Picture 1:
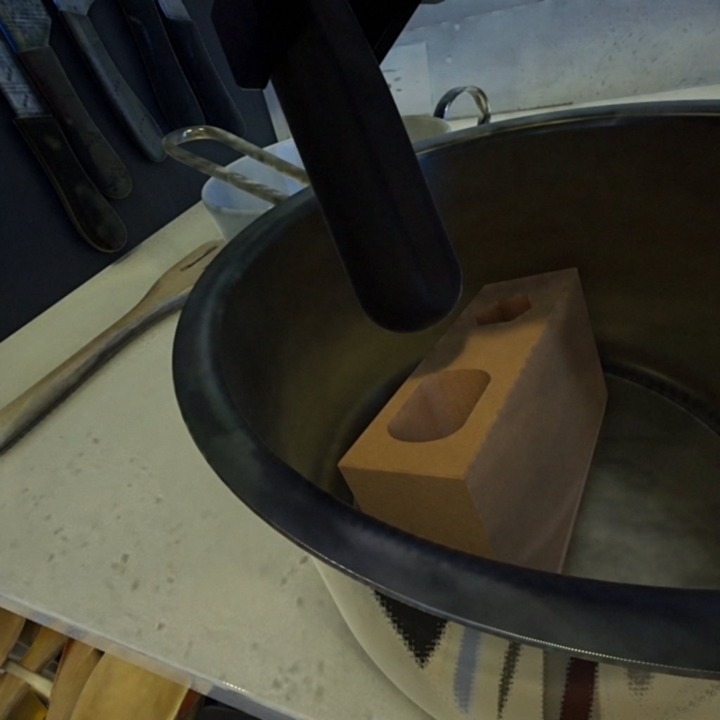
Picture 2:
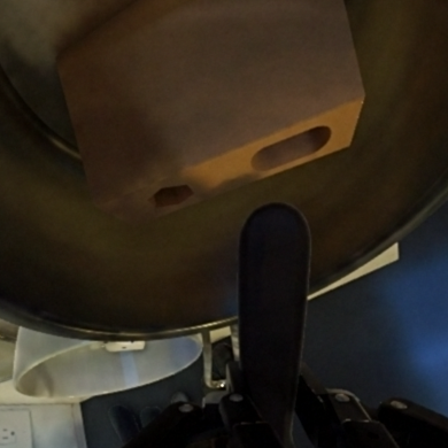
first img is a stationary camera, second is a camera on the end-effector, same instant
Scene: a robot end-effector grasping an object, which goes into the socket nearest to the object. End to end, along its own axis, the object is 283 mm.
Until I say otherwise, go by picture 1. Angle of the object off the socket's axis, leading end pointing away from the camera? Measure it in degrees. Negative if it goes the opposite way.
-21
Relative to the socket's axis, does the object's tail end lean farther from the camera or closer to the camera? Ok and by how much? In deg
21° farther
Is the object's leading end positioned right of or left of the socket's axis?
Right
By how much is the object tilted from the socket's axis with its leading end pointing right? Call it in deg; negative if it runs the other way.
1
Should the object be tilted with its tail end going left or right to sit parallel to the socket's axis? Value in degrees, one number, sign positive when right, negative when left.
1
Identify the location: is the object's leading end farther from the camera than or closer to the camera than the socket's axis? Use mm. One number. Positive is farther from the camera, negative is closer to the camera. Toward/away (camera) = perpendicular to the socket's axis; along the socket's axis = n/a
9
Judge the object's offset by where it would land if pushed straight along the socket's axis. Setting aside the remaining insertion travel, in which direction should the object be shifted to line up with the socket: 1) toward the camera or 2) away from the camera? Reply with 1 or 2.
1
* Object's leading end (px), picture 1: (428, 329)
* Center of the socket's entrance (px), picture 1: (439, 402)
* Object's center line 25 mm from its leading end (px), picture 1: (390, 238)
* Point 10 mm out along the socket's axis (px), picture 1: (425, 369)
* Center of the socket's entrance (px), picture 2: (289, 150)
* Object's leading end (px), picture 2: (275, 201)
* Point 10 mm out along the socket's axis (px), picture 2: (296, 176)
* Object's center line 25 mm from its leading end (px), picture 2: (273, 265)
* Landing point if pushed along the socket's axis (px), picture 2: (265, 161)
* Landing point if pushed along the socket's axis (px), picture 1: (449, 381)
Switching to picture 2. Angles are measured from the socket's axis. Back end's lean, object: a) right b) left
b
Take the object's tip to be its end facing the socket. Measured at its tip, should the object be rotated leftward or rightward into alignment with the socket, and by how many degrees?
Leftward, 17°
